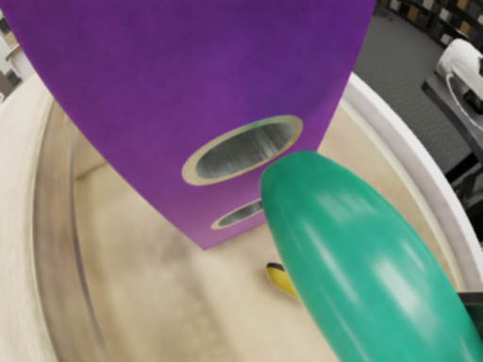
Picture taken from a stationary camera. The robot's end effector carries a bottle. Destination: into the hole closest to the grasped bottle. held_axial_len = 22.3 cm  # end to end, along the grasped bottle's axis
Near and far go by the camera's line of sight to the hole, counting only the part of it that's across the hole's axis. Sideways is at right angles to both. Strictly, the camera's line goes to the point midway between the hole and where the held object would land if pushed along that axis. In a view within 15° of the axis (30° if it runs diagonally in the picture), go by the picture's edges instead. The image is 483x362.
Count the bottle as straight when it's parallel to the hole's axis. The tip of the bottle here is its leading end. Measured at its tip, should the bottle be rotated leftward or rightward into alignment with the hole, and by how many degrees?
Rightward, 4.5°

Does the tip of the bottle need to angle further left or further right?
Further right

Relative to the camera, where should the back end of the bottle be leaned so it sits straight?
Away from the camera

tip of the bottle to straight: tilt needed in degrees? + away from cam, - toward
-10.4°

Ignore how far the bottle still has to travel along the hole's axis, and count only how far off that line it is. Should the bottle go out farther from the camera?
No

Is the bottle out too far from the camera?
Yes

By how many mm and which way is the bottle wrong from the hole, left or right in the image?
10.3 mm right
